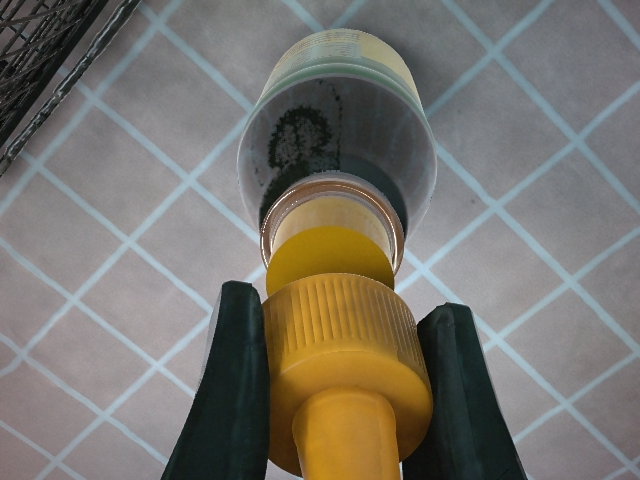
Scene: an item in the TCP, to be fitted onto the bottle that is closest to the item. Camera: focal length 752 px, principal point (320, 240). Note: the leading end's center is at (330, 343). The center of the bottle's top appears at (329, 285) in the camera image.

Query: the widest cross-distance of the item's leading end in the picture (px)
174 px
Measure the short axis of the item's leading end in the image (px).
134 px
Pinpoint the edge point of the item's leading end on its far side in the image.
(325, 407)
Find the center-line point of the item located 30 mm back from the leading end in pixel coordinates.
(350, 472)
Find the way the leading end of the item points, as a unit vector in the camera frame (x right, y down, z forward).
[-0.08, -0.52, 0.85]
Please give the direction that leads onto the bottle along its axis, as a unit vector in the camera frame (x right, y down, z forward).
[0.04, -0.41, 0.91]
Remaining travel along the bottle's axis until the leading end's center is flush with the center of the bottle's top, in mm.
13.4 mm
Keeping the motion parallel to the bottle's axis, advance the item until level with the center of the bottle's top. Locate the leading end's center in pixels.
(332, 307)
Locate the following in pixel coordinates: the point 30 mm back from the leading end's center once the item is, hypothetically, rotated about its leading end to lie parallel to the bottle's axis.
(325, 452)
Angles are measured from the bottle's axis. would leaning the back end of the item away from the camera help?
no
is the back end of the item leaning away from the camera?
yes
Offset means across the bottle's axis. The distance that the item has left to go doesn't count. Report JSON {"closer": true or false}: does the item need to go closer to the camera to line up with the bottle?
{"closer": true}
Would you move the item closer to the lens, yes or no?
Yes
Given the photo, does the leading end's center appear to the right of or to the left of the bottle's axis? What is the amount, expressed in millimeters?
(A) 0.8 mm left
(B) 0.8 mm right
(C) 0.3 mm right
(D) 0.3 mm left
B
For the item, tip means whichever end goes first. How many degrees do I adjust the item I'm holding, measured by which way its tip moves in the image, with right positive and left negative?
7°
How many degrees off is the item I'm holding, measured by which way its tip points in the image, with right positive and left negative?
-7°
